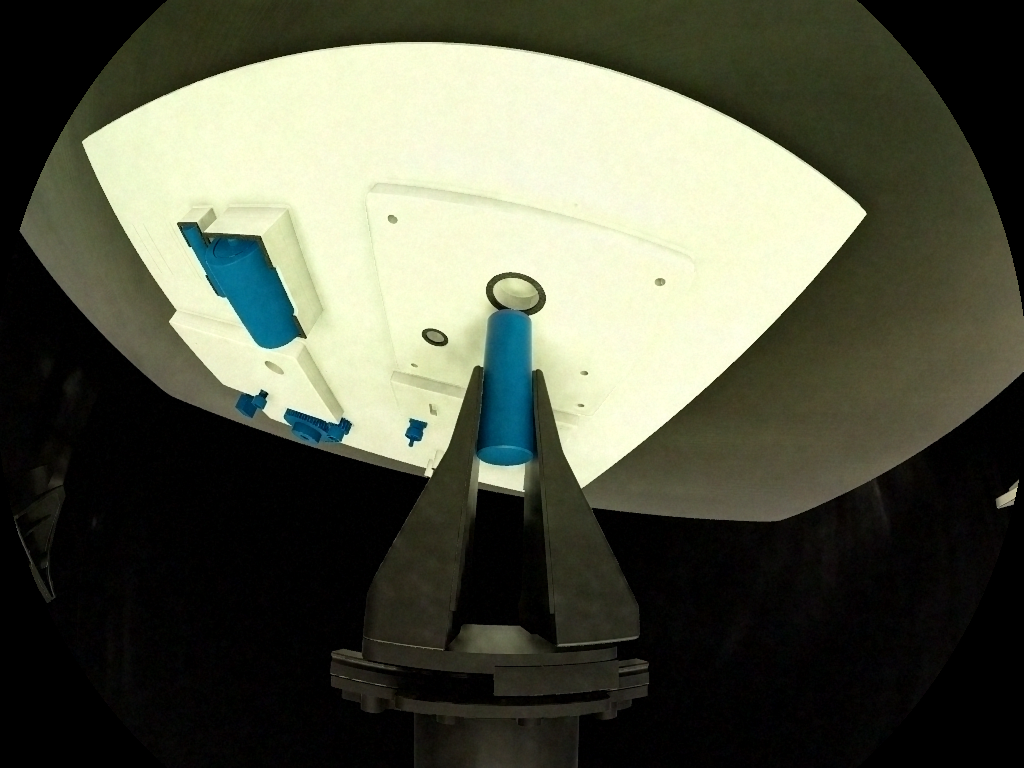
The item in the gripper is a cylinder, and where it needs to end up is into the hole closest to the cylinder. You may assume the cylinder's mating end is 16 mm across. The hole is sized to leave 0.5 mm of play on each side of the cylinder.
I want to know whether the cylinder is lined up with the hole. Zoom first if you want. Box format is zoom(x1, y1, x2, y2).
zoom(380, 210, 680, 510)
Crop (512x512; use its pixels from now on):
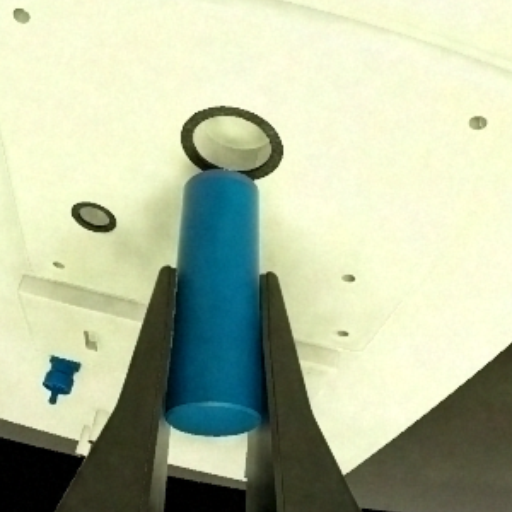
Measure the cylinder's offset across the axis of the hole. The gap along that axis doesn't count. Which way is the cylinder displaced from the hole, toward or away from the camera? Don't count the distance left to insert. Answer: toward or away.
away
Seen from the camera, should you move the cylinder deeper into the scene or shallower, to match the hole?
Shallower
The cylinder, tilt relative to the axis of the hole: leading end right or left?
left
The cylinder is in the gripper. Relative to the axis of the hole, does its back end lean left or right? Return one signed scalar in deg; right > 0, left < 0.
+10
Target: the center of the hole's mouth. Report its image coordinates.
[231, 146]
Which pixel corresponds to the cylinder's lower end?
[220, 193]
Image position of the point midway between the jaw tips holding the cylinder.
[221, 286]
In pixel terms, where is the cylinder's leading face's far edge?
[214, 217]
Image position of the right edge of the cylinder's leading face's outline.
[258, 198]
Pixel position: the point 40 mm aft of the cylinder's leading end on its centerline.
[215, 372]
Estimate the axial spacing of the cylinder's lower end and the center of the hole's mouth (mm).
11 mm
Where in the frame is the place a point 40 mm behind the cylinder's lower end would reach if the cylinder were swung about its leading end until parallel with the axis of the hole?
[175, 368]
